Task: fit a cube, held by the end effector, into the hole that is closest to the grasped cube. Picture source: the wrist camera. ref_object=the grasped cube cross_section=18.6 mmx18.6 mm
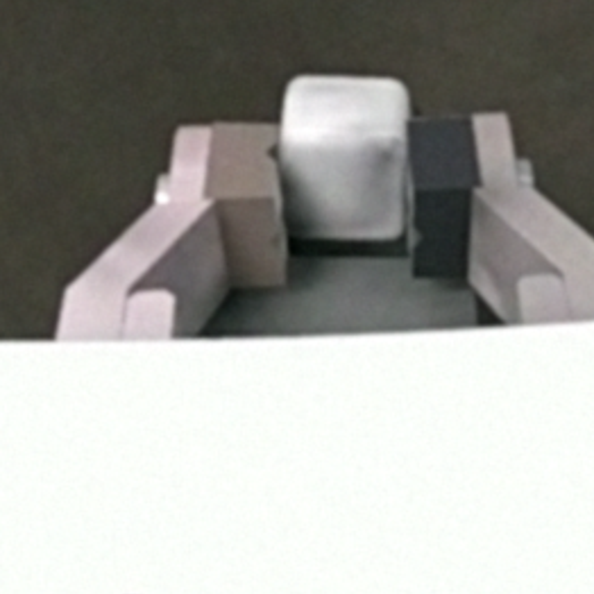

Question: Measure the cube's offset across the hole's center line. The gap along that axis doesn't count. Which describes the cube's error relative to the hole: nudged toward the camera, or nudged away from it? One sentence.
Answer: It's nudged toward the camera.
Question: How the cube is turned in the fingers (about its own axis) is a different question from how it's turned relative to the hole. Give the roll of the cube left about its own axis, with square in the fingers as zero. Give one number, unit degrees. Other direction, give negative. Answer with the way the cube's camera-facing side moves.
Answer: +1
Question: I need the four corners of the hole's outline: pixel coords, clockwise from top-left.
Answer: [282, 151], [424, 154], [433, 258], [277, 256]
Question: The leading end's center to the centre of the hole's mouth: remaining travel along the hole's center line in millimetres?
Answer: 3.2 mm
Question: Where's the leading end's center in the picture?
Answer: [343, 208]
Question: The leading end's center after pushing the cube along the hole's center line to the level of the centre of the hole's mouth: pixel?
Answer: [342, 222]
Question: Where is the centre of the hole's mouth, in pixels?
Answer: [354, 203]
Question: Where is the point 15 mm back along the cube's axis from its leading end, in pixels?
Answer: [346, 124]
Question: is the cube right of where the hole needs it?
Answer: no
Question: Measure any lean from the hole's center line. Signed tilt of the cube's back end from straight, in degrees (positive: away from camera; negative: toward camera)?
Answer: +10°
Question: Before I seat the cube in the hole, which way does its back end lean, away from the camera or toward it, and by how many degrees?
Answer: Away from the camera, by 10 degrees.
